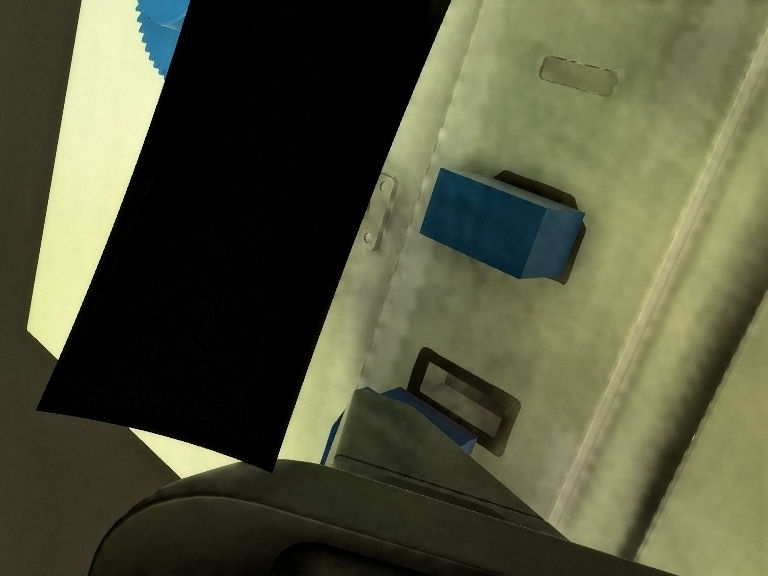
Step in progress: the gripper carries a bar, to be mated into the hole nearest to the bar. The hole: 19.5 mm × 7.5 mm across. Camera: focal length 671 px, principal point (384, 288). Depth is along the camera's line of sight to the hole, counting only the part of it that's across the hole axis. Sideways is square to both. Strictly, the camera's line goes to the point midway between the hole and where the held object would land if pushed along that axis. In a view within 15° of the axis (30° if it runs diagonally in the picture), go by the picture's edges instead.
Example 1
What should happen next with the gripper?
Swing the bar's tail end 3 degrees toward the top of the picture, pivoting on its leading end. Shift the bar 2.9 mm toward the top of the picture and 2.3 mm nearer to the camera. Then slide it straight in.
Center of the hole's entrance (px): (459, 399)
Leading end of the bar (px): (432, 425)
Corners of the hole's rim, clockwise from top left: (427, 360), (507, 407), (493, 440), (416, 392)
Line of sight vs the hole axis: 33 degrees
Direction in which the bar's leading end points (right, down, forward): [0.58, -0.08, 0.81]
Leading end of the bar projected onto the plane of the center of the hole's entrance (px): (455, 416)
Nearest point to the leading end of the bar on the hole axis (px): (436, 407)
